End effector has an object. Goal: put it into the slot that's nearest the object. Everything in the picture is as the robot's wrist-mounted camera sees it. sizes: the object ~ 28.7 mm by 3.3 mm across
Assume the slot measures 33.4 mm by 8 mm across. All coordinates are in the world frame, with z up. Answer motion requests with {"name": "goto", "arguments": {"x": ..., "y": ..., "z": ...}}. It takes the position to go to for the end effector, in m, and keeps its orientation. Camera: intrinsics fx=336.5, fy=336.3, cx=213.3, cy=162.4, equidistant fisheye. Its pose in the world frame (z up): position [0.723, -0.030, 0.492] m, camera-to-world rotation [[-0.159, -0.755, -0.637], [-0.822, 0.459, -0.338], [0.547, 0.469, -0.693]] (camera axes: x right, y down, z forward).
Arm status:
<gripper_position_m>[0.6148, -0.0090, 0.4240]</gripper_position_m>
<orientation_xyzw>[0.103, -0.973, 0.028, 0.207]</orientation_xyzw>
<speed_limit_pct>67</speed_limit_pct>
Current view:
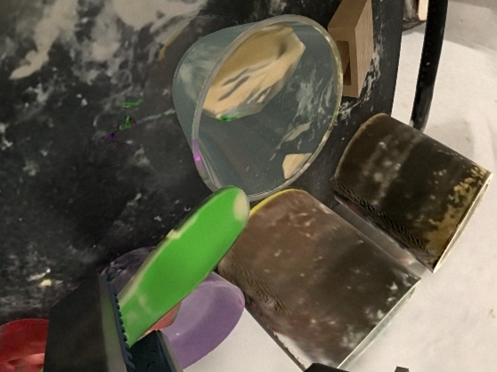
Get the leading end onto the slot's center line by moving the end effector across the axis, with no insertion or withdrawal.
{"name": "goto", "arguments": {"x": 0.6081, "y": -0.0147, "z": 0.4341}}
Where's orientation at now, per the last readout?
[0.103, -0.973, 0.028, 0.207]
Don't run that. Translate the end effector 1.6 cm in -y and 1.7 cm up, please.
{"name": "goto", "arguments": {"x": 0.6148, "y": -0.0250, "z": 0.4410}}
